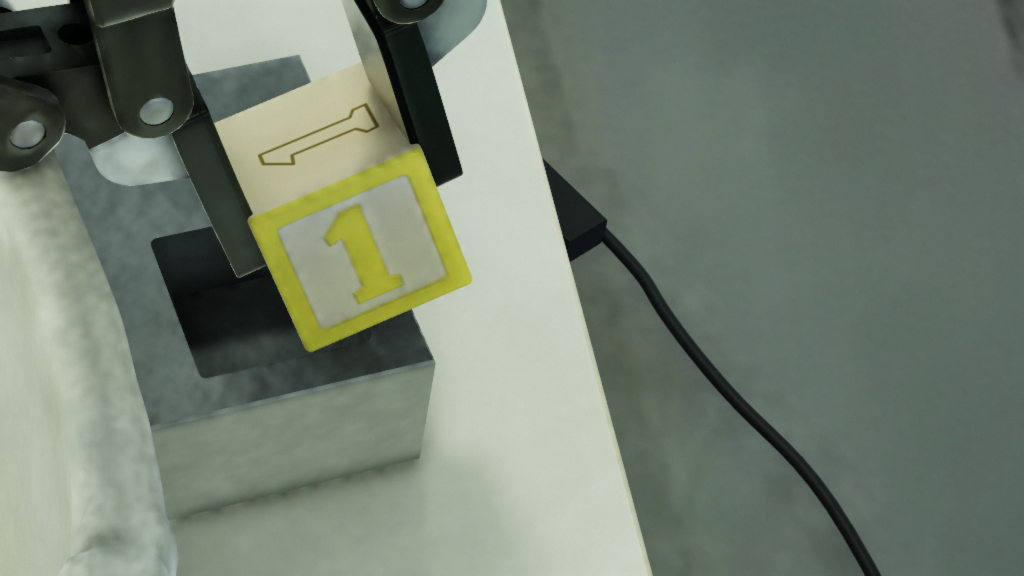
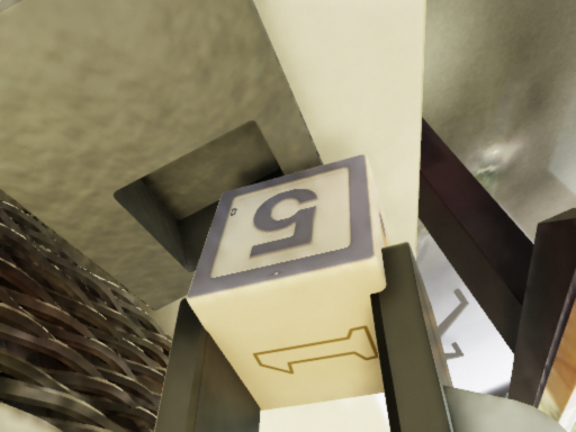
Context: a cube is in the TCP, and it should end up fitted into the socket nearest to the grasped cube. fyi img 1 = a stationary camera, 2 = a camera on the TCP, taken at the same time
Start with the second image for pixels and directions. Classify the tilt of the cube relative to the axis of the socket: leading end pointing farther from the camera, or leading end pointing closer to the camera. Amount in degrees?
Farther, 16°
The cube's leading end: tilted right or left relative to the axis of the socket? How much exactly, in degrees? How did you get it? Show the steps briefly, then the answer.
Leading end at [314, 231]
30 mm back along its center line: [309, 344]
If it were straight, that would be at [375, 356]
The difference has a component of 58.3 px left
At about 6.03 px/mm, that's 58.3 / 6.03 = 9.7 mm
Its tail end leans asin(9.7 / 30) = 19° that way, so its leading end points right
Answer: Right, 19°
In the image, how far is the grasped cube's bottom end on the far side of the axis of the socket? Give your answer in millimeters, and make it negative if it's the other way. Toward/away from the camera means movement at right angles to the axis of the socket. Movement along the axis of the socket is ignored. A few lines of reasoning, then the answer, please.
The second image: leading end at [314, 231], socket at [218, 205]
The first image: leading end at [368, 269], socket at [260, 289]
Let g be the gap along the axis, d the offset away from the second image's camera, and s the offset to the right in the second image
s ≈ 16.8 mm
In the second image it looks 11.5 mm out along the axis: 0.7 g + 0.71 d - 0.08 s = 11.5
In the first image it looks 4.7 mm out along the axis: 0.62 g - 0.76 d + 0.19 s = 4.7
Solving: g = 11.1 mm, d = 7.1 mm
Answer: 7.1
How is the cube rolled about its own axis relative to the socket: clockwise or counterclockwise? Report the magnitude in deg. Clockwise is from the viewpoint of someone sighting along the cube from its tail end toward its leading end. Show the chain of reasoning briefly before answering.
Across its leading end, its midline runs from [248, 247] to [385, 215]
Matched to the socket, that would run from [249, 249] to [384, 212]
So it's rolled about 2° clockwise
Answer: Clockwise, 2°
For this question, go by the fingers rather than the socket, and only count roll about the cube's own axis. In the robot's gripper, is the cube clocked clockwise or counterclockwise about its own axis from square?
Clockwise
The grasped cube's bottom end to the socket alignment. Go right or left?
Left
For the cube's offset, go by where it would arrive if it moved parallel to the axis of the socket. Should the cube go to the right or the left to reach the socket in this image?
The left
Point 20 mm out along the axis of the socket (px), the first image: [266, 215]
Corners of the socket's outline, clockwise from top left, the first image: [148, 239], [317, 204], [375, 339], [201, 379]
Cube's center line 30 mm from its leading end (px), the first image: [313, 134]
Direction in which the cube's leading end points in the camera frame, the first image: [0.26, 0.73, 0.63]
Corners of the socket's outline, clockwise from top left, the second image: [110, 194], [254, 118], [305, 214], [190, 273]
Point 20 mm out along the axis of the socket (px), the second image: [241, 277]
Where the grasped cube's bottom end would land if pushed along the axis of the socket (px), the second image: [297, 197]
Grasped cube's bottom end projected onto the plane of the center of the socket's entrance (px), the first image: [363, 309]
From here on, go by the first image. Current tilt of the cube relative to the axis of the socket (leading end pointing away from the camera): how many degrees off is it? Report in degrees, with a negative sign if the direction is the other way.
-11
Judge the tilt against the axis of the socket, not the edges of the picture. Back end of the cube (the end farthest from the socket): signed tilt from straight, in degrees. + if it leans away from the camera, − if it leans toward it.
11°
